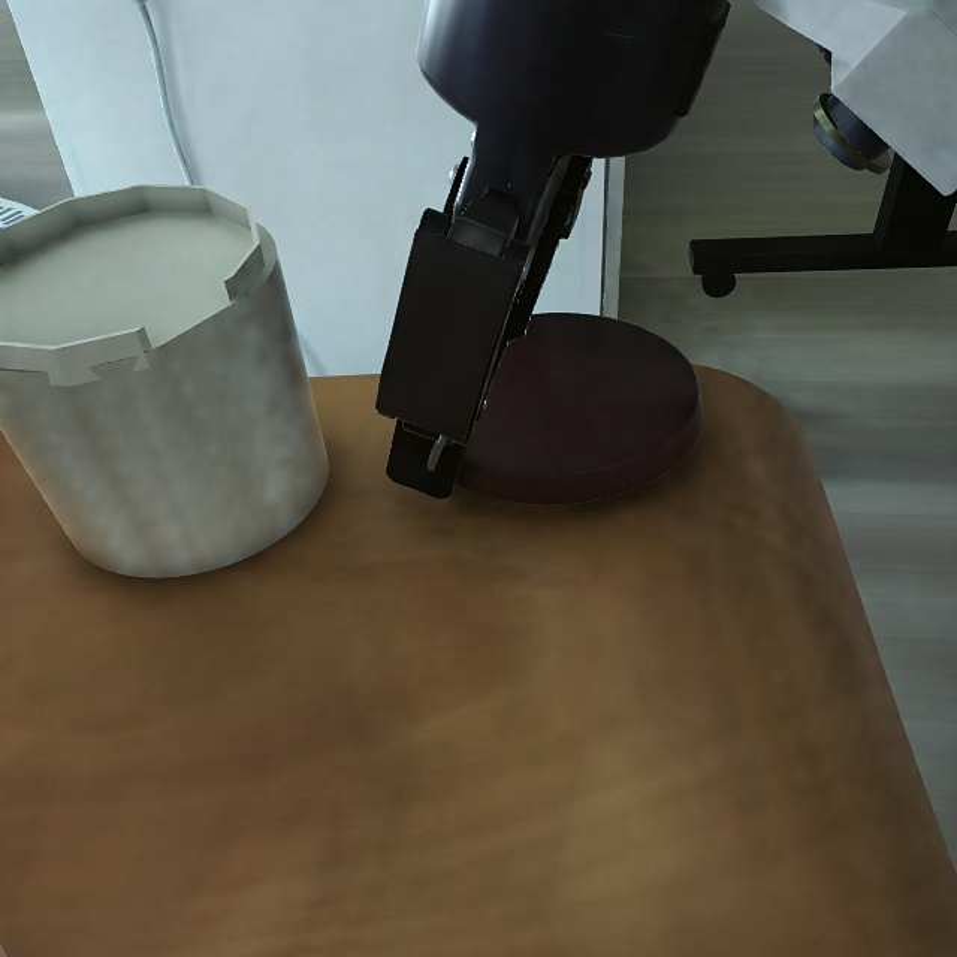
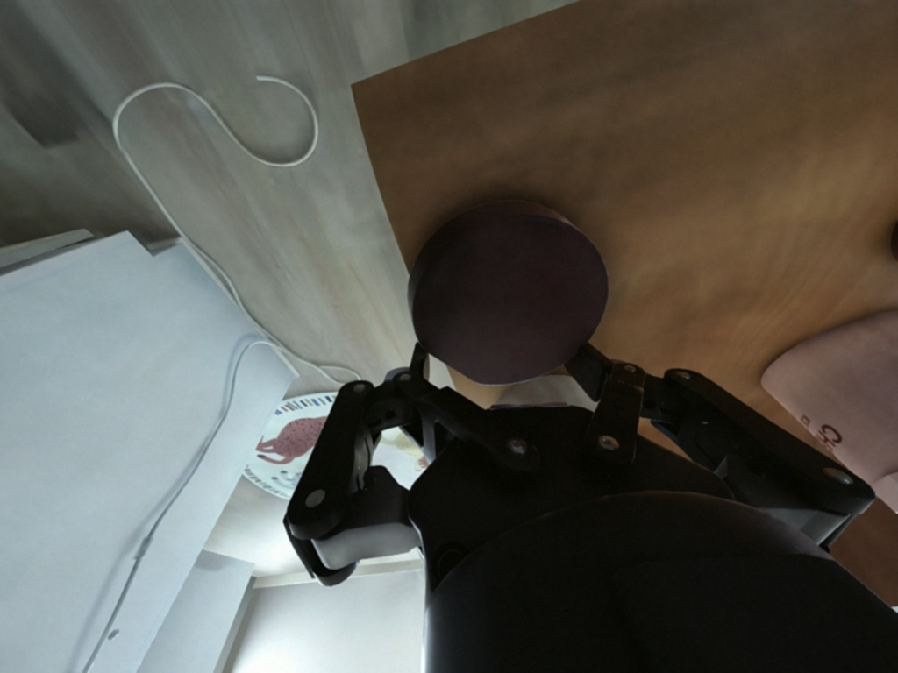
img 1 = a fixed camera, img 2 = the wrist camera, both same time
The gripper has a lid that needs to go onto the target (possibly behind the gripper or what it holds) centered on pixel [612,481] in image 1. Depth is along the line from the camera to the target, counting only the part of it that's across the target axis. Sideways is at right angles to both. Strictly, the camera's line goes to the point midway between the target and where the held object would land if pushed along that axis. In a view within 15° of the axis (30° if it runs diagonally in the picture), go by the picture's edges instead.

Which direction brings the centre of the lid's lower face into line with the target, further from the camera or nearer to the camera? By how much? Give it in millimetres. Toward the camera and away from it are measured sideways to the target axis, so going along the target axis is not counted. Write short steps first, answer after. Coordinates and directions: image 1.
Image 1: leading end at (555, 416), target at (612, 481)
Image 2: leading end at (497, 302), target at (552, 253)
Let g be the gap along the axis, d the offset away from image 1's camera, and s the offset to the right in image 1
s ≈ -19.8 mm
In image 1 it looks 21.8 mm out along the axis: 0.75 g + 0.67 d + 0.03 s = 21.8
In image 2 it looks 0.3 mm out along the axis: 0.53 g - 0.52 d - 0.67 s = 0.3
Solving: g = 4.0 mm, d = 29.0 mm
Final answer: Nearer, 29.0 mm
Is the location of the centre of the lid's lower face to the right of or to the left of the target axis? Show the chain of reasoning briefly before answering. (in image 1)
Leading end at (555, 416), target at (612, 481)
Gap along the axis ≈ 3.8 mm
Pushed straight on, it lands at (555, 425)
Its miss has a component of 58.4 px to the left
Scale that way ≈ 2.94 px/mm
Offset = 58.4 / 2.94 = 19.9 mm
Final answer: Left
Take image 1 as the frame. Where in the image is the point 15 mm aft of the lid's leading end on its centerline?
(554, 381)
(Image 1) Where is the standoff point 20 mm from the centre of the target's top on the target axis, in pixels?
(615, 434)
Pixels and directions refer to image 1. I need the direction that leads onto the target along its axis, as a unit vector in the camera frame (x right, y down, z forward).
[0.06, 0.75, 0.66]
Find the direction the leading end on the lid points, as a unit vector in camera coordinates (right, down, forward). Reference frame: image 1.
[0.09, 0.75, 0.65]
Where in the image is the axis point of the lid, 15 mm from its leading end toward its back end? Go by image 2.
(503, 320)
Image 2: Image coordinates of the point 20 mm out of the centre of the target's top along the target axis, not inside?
(568, 271)
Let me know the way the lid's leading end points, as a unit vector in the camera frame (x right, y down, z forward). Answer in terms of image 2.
[-0.05, -0.67, 0.74]
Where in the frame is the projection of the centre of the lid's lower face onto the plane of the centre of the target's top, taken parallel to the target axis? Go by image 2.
(495, 298)
